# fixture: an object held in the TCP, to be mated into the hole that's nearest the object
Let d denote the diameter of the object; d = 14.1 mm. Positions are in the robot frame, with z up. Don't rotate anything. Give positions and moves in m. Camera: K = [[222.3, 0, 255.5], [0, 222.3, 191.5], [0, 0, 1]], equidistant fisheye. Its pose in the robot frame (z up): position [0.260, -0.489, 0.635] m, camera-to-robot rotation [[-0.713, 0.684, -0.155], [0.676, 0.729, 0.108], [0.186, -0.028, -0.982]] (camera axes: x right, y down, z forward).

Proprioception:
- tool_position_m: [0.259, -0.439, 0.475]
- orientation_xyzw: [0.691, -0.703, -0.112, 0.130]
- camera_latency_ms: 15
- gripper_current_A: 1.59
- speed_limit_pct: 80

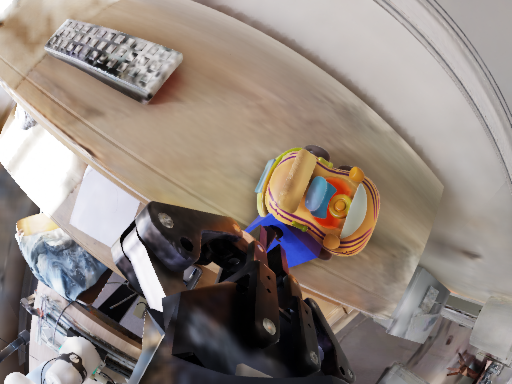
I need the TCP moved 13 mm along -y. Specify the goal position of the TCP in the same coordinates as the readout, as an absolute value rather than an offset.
[0.259, -0.452, 0.475]
